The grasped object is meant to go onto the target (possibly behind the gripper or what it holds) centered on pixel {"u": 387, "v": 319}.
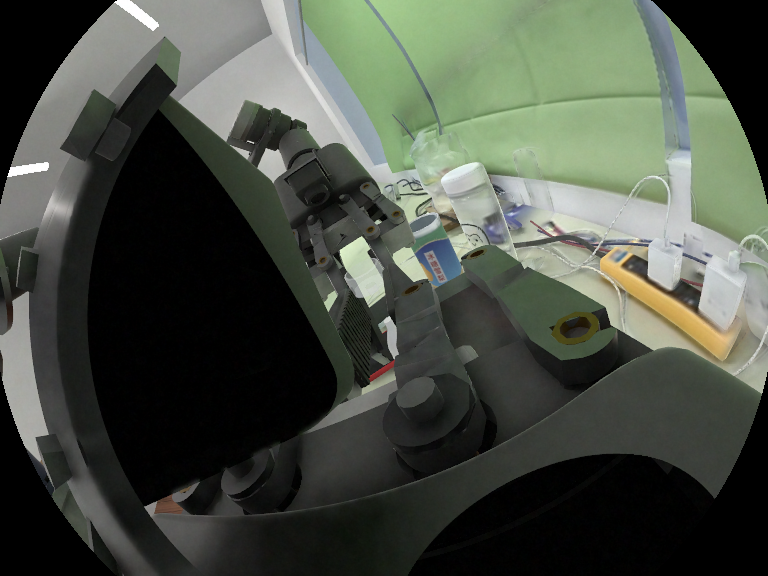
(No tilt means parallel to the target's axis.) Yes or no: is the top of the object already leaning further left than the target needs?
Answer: no
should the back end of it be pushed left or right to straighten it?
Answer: left
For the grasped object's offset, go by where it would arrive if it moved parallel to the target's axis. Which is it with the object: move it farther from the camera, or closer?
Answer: Move it closer to the camera, 6.2 mm.
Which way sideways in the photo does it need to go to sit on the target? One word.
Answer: left
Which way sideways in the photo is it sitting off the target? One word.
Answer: right
